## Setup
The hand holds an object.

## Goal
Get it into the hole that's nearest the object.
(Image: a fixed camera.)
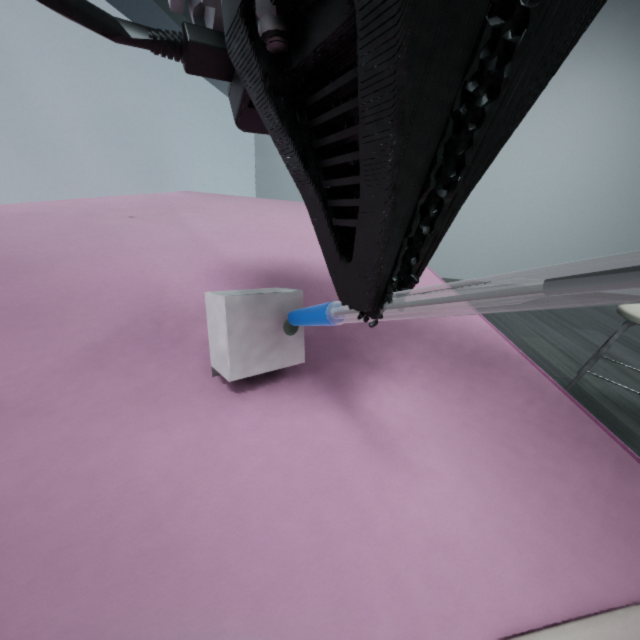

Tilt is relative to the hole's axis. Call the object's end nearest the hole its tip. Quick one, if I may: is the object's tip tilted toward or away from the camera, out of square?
Away
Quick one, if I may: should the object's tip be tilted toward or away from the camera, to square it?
Toward
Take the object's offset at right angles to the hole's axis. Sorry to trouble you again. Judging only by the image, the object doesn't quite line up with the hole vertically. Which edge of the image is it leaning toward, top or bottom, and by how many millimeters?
Top, 4.6 mm
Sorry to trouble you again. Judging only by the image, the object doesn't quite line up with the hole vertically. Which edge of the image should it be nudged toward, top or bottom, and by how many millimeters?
Bottom, 4.6 mm
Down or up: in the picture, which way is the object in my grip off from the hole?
up
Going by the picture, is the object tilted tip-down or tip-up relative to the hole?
tip-down
